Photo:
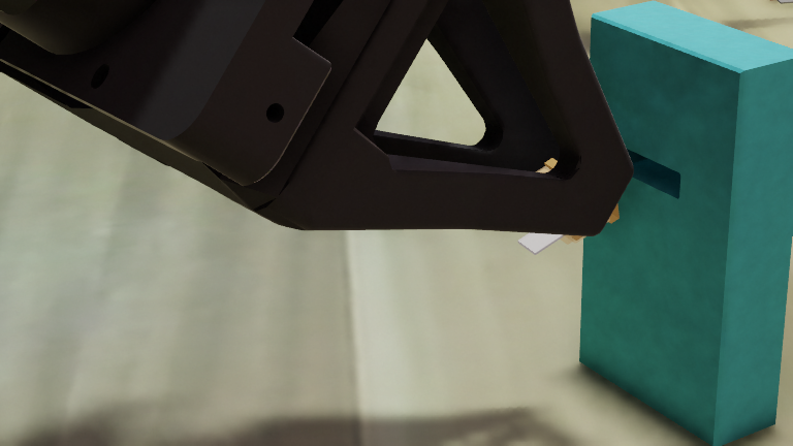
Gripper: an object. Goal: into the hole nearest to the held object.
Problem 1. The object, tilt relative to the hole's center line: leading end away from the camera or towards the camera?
Towards
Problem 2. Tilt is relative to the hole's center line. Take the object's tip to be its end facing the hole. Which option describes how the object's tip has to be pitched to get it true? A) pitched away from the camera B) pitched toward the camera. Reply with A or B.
A
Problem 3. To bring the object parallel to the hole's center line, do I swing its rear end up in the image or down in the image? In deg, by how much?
Up, 16°
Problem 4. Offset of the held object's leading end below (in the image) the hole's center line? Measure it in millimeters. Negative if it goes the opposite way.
0
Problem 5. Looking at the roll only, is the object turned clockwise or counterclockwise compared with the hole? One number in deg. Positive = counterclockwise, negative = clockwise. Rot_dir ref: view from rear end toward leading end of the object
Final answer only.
-9
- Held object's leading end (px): (585, 187)
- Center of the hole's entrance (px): (645, 170)
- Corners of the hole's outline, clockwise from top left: (613, 142), (680, 173), (679, 199), (612, 167)
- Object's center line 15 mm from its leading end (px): (522, 228)
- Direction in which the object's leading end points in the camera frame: [0.79, -0.50, 0.36]
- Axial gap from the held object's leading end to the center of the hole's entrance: 15 mm
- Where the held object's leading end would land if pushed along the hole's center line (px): (648, 169)
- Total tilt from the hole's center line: 17°
